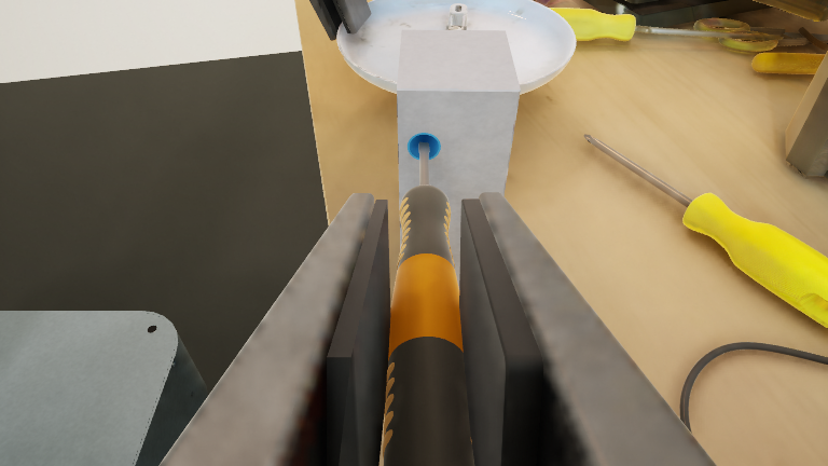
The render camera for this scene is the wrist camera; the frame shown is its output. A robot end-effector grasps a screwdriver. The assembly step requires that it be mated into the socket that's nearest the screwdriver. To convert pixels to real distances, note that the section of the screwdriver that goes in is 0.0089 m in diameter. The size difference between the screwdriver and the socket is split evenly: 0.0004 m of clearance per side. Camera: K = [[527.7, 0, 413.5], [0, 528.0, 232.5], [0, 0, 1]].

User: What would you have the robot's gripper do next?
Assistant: Swing the screwdriver's tail end 11° away from the camera, pivoting on its leading end. Shift the screwdriver 2.0 mm away from the camera. Then push it straight in.
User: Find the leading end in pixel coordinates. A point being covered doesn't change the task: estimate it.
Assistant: (424, 143)
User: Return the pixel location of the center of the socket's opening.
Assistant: (424, 147)
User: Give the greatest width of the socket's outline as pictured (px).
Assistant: 30
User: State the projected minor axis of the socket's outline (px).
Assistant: 25
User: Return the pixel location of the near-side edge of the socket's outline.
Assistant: (424, 134)
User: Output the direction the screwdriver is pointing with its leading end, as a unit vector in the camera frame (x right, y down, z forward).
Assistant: [0.01, -0.53, 0.85]
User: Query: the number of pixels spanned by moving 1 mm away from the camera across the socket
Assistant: 2.5
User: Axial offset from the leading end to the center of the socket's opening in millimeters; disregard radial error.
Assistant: 0.8 mm
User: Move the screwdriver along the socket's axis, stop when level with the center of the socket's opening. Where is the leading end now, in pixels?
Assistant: (424, 142)
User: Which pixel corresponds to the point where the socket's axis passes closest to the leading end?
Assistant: (424, 148)
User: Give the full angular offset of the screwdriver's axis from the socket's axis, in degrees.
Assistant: 12
